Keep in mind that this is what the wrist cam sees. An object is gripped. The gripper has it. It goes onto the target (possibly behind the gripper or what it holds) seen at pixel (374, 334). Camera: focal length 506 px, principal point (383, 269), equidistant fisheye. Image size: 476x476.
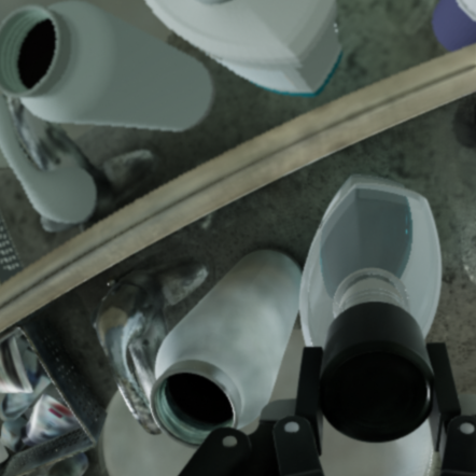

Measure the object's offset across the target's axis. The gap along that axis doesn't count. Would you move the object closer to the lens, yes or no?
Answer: No
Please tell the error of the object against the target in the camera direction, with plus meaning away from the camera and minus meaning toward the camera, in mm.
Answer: -2 mm
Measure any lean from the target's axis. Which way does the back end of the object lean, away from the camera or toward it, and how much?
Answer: Away from the camera, 3 degrees.
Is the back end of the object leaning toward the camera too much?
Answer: No
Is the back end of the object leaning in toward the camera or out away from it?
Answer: away
